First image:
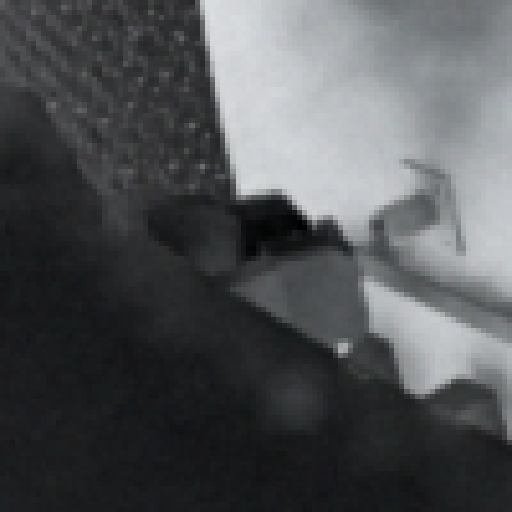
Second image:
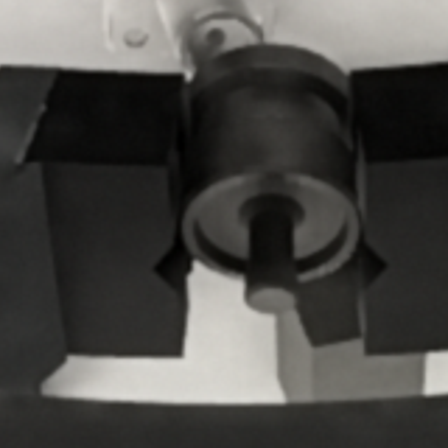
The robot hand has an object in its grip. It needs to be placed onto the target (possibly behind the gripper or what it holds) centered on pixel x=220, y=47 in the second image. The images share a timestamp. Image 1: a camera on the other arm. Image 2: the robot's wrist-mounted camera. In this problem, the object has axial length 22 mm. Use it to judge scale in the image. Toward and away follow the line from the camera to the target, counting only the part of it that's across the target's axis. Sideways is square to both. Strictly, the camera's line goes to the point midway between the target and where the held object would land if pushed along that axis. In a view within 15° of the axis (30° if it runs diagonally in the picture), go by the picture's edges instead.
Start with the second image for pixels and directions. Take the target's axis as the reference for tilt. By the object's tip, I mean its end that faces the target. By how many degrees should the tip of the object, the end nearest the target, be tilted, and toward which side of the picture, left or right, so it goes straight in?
15.3° to the left
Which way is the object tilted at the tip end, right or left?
Right
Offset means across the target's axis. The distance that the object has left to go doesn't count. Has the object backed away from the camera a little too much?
Yes
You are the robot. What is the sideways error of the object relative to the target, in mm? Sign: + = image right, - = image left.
+1.7 mm
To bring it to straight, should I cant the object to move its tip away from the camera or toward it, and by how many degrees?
Tip away from the camera, 3.1°
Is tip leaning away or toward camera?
toward
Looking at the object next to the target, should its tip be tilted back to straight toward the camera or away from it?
Its tip should be tilted back away from the camera.
